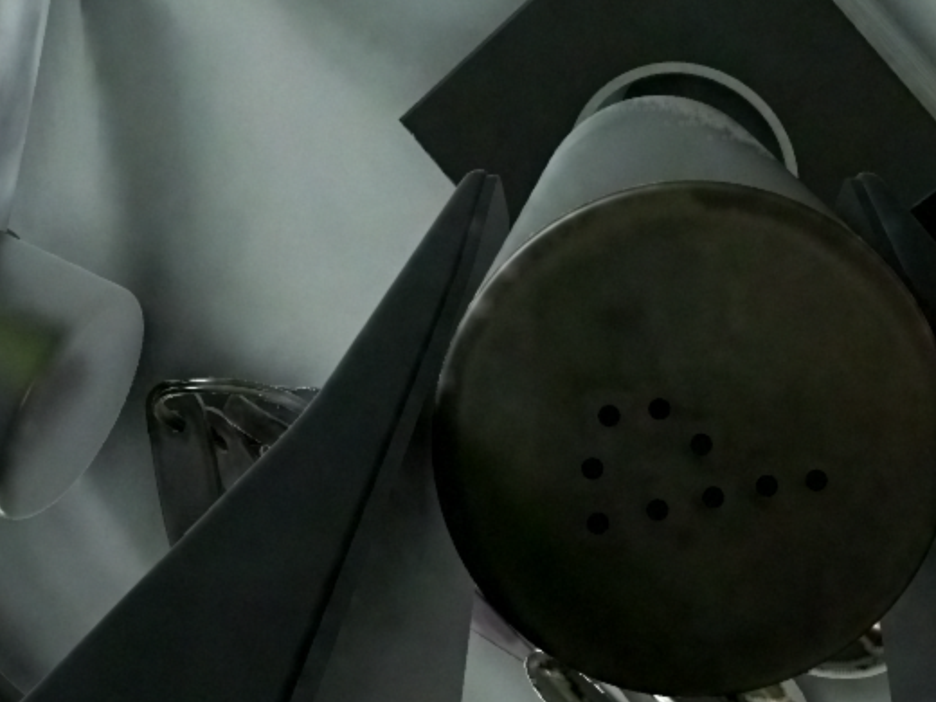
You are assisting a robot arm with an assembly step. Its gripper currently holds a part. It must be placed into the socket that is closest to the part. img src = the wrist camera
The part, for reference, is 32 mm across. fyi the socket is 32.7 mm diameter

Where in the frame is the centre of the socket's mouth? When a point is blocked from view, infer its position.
(678, 179)

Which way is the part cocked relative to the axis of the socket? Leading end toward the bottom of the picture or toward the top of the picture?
Down

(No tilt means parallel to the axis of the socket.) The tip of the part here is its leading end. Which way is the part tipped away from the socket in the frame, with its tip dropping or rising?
dropping

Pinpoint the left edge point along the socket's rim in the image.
(574, 171)

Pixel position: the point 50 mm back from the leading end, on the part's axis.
(675, 321)

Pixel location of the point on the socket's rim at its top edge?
(679, 72)

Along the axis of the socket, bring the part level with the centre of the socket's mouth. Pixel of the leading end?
(698, 166)

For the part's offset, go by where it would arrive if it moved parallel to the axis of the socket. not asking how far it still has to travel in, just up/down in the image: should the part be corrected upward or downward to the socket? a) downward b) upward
a

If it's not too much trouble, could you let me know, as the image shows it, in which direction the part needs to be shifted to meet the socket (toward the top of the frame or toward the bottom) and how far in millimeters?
Toward the bottom of the frame, 2.2 mm

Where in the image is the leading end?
(659, 219)

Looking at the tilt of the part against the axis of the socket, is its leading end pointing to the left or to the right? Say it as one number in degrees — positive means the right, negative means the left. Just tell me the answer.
-15

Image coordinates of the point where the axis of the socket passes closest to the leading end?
(636, 234)
